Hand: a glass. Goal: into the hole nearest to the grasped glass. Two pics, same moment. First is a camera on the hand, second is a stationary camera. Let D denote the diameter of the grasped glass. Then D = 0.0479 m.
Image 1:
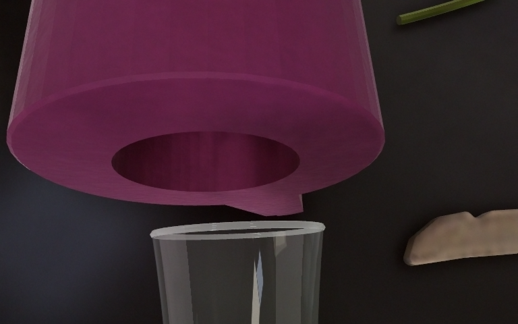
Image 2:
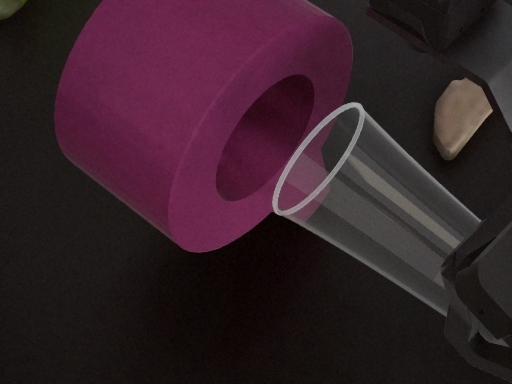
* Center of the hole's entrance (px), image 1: (209, 168)
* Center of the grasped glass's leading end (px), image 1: (238, 229)
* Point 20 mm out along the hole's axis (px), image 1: (209, 240)
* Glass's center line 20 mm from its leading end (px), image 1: (241, 304)
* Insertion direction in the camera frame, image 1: [-0.05, -0.94, 0.33]
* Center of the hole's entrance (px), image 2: (266, 139)
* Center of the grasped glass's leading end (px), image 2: (317, 158)
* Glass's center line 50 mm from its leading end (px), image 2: (430, 245)
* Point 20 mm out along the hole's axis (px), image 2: (310, 169)
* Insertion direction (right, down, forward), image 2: [-0.74, -0.54, 0.40]
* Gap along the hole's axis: 16.7 mm
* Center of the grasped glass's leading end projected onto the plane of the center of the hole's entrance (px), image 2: (281, 133)
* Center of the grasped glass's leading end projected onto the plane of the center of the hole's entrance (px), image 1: (236, 172)

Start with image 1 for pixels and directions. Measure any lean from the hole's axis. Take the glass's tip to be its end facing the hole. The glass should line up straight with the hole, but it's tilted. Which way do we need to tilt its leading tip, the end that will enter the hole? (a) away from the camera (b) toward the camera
a

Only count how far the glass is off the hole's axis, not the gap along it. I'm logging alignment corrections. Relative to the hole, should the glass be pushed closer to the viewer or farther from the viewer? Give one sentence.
It should be pushed closer to the viewer.

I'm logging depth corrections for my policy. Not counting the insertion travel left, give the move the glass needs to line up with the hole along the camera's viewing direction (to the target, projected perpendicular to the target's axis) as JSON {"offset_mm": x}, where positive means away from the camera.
{"offset_mm": -4.2}

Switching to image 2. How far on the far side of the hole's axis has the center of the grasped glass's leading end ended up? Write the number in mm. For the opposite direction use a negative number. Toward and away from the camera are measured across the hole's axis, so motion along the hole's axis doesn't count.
7.8

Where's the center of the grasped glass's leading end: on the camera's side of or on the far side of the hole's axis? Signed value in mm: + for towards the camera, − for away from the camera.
-7.8

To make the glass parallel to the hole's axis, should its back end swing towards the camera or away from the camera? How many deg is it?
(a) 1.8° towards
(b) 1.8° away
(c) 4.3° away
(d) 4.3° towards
d

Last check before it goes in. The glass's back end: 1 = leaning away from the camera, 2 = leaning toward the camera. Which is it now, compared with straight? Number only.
1
